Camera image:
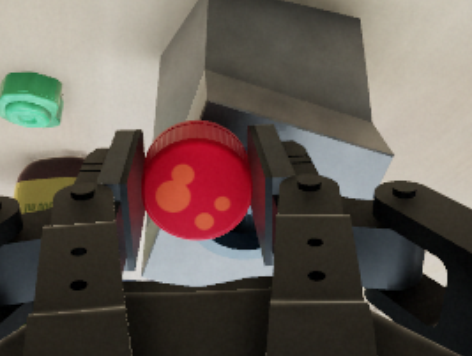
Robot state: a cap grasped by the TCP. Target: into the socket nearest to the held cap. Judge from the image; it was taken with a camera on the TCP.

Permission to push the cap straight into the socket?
No. Swing the cap's rear end 7° away from the viewer, pivoting on its leading end. Shift the cap 13.8 mm to the right and 16.9 mm away from the viewer. Then push it straight in.
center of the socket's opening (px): [249, 206]
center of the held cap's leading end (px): [196, 170]
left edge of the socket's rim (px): [194, 212]
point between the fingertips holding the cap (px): [196, 170]
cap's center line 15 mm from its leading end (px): [197, 192]
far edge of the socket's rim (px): [253, 249]
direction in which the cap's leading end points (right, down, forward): [-0.04, -0.21, 0.98]
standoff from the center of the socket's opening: 4.9 mm
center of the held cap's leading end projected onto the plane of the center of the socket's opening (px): [196, 162]
